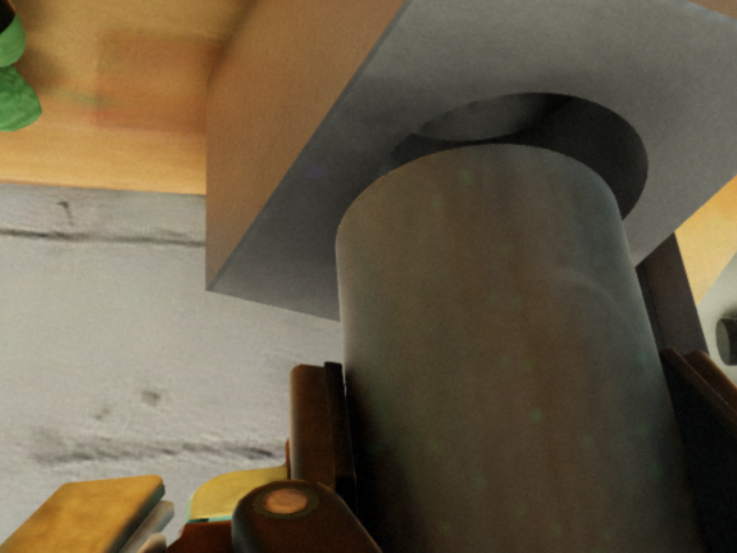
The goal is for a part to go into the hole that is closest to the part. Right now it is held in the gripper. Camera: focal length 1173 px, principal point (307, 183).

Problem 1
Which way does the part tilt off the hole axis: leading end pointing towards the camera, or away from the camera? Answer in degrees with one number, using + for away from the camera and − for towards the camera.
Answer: -1
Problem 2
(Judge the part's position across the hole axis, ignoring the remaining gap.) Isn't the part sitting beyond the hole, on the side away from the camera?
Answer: No
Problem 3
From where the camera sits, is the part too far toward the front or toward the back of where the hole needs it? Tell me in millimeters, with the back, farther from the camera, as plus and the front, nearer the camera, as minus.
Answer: -7.3 mm
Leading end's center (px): (475, 236)
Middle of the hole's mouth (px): (508, 191)
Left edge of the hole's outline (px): (374, 217)
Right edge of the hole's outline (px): (648, 163)
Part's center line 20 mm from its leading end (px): (494, 349)
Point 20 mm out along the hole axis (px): (530, 290)
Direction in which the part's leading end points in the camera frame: [-0.04, -0.77, 0.64]
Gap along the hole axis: 13.5 mm
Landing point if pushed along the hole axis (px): (463, 170)
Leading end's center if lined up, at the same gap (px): (523, 256)
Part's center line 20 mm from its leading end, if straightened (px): (496, 348)
